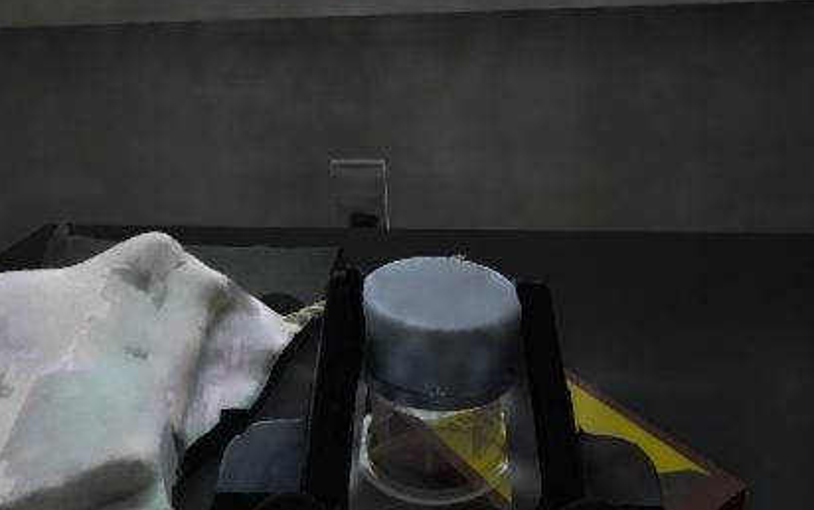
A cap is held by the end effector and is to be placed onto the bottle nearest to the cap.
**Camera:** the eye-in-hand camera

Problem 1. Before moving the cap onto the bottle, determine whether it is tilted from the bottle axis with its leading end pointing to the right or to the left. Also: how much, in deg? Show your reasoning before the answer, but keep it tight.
Leading end at (435, 361)
10 mm back along its center line: (439, 310)
If it were straight, that would be at (433, 311)
The difference has a component of 5.8 px to the right
At about 5.78 px/mm, that's 5.8 / 5.78 = 1.0 mm
Its back end leans asin(1.0 / 10) = 6° that way, so its leading end points to the left
Answer: Left, 6 degrees

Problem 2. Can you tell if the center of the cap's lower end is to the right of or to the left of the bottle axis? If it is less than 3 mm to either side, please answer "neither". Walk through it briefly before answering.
Leading end at (435, 361), bottle at (434, 376)
Gap along the axis ≈ 2.1 mm
Pushed straight on, it lands at (436, 371)
Its miss has a component of 2.3 px to the right
Scale that way ≈ 5.65 px/mm
Offset = 2.3 / 5.65 = 0.4 mm
Answer: neither

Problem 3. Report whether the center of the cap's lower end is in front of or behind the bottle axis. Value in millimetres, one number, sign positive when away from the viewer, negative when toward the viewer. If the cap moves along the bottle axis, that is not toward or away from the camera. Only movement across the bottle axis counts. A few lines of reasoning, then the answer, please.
Leading end at (435, 361), bottle at (434, 376)
Gap along the axis ≈ 2.1 mm
Pushed straight on, it lands at (436, 371)
Its miss has a component of 5.0 px away from the viewer
Scale that way ≈ 3.4 px/mm
Offset = 5.0 / 3.4 = 1.5 mm
Answer: +1.5
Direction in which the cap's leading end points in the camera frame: [-0.06, 0.96, 0.28]
